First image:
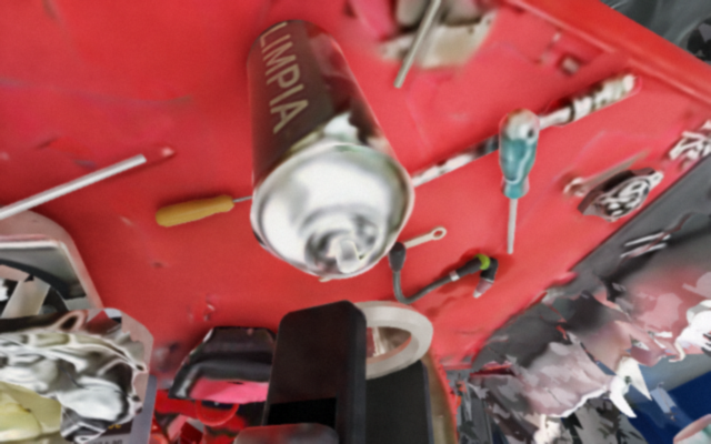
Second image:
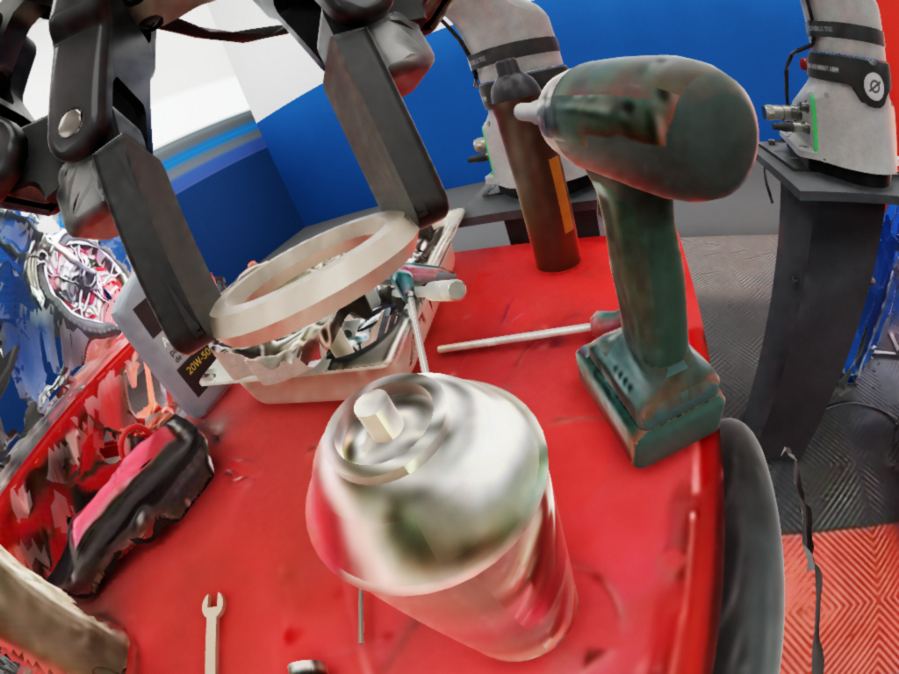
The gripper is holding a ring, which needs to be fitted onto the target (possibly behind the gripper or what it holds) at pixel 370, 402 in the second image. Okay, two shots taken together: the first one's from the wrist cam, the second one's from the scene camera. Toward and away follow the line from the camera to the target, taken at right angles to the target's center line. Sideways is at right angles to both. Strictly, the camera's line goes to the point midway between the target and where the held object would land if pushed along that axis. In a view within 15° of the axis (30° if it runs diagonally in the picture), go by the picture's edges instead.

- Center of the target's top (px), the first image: (349, 265)
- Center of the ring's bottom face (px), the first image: (361, 336)
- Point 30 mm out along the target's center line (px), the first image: (370, 345)
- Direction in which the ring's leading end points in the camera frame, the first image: [-0.14, -0.71, 0.69]
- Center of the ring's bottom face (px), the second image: (316, 283)
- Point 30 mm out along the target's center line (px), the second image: (298, 281)
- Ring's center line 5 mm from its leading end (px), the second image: (304, 259)
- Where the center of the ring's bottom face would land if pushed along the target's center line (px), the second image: (379, 393)
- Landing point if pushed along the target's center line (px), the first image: (342, 263)
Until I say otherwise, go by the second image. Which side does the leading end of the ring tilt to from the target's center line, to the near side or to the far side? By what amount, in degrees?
Near side, 4 degrees
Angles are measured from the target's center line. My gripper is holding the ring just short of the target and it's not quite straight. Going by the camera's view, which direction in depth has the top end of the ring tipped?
Away from the camera
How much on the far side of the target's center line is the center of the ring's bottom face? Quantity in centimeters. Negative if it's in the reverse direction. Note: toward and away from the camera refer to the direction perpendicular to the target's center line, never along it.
+0.1
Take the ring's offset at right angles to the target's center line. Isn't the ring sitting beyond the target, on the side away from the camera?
Yes
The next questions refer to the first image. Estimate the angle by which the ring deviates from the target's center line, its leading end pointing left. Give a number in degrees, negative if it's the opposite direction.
-5
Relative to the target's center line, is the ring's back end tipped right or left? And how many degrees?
Left, 5 degrees
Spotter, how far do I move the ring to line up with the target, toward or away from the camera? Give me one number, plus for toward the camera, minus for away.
-2 mm
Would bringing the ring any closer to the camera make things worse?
Yes
